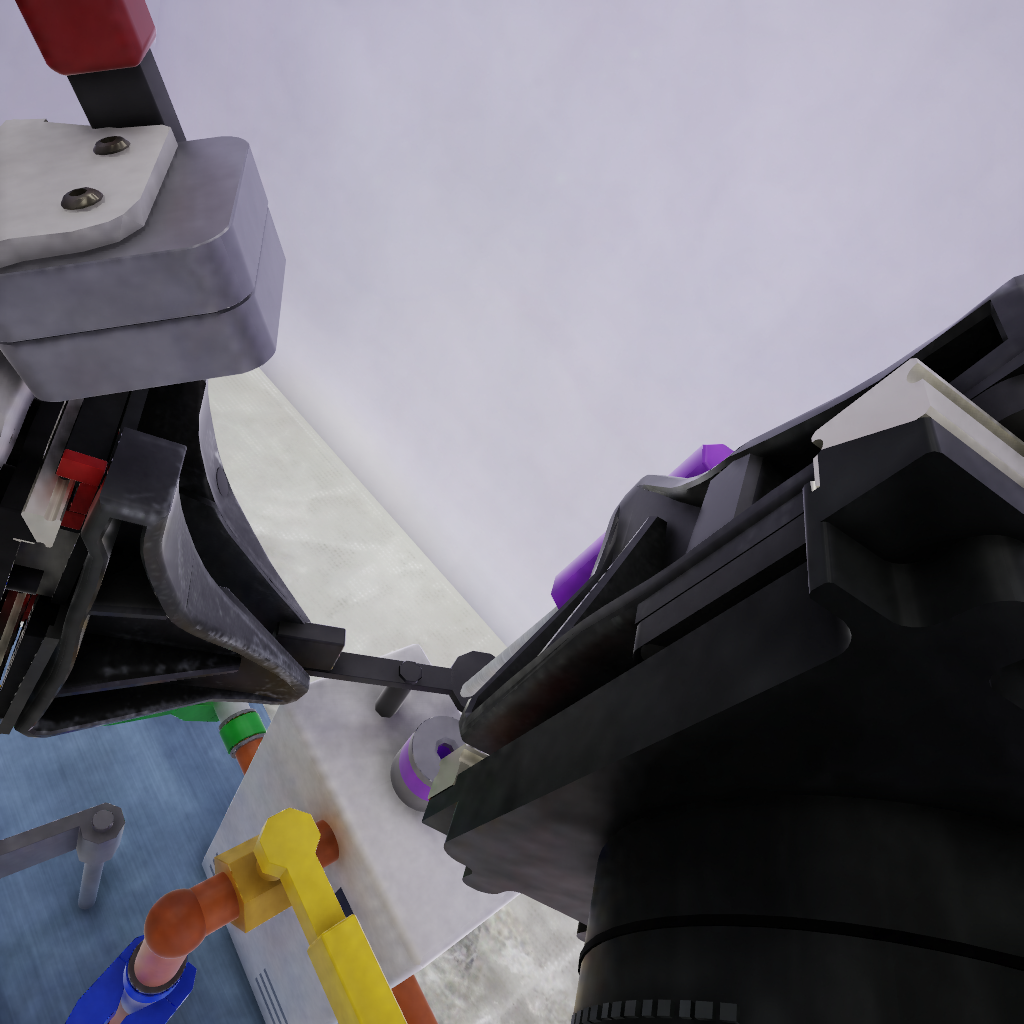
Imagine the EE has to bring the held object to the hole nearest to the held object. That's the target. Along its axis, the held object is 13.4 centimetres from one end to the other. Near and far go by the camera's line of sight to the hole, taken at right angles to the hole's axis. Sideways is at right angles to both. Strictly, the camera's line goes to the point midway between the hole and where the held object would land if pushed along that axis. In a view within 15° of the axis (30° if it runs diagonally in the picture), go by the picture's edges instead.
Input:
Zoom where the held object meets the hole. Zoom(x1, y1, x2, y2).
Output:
zoom(360, 610, 540, 790)
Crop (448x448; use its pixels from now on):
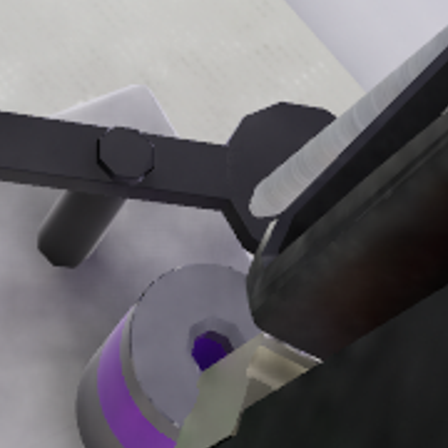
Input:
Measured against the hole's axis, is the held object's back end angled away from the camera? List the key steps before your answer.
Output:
Lower end at x=257, y=208
30 mm back along its center line: x=362, y=121
If it were straight, that would be at x=347, y=99
The difference has a component of 4.8 px toward the camera
At about 5.79 px/mm, that's 4.8 / 5.79 = 0.8 mm
Its back end leans asin(0.8 / 30) = 2° that way, so its lower end points away from the camera
=> no
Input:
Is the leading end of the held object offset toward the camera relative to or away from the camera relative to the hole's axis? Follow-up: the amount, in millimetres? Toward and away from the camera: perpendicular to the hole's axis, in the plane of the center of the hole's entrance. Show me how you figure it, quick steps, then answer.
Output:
Lower end at x=257, y=208, hole at x=217, y=349
Gap along the axis ≈ 27.3 mm
Pushed straight in, it lands at x=186, y=294
Its miss has a component of 18.5 px away from the camera
Scale that way ≈ 5.78 px/mm
Offset = 18.5 / 5.78 = 3.2 mm
=> 3.2 mm away
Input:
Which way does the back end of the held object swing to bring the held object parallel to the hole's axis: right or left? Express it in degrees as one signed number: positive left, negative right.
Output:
7
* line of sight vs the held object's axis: 36°
